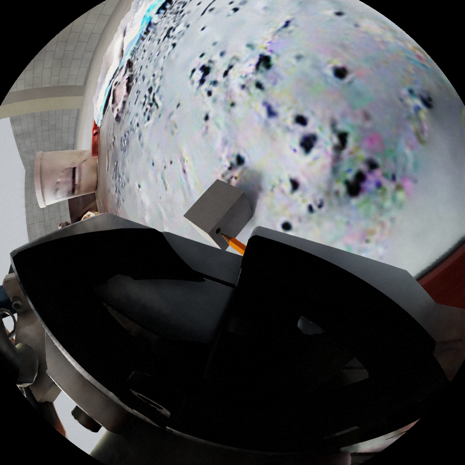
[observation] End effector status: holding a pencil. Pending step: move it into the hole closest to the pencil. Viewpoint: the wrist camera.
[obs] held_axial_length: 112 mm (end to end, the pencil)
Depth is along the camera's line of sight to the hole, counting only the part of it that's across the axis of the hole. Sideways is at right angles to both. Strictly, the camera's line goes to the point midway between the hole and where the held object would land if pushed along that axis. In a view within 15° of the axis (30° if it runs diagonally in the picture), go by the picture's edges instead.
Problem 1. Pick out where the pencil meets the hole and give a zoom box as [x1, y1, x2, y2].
[160, 190, 260, 290]
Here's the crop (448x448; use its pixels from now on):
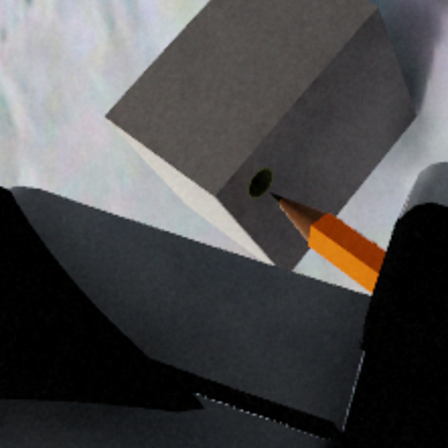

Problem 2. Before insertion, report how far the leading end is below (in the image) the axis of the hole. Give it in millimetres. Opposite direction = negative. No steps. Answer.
+0.6

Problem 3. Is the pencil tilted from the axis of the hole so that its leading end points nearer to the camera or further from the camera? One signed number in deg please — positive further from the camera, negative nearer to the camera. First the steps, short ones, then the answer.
If it were straight, the pencil would be seen about 58° from end-on
It's seen about 43° from end-on
Its tail end leans 58 - 43 = 15° nearer to the camera, so its leading end points further from the camera
So: +15

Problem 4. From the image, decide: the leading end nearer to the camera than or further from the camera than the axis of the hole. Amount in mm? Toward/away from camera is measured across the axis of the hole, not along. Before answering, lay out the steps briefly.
Leading end at [270, 193], hole at [260, 183]
Gap along the axis ≈ 0.1 mm
Pushed straight in, it lands at [270, 193]
Its miss has a component of 13.4 px further from the camera
Scale that way ≈ 2.92 px/mm
Offset = 13.4 / 2.92 = 4.6 mm
So: Further, 4.6 mm
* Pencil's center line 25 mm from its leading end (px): [353, 253]
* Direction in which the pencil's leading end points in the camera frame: [-0.60, -0.40, 0.69]
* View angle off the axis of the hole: 57°
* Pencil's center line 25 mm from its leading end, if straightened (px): [371, 261]
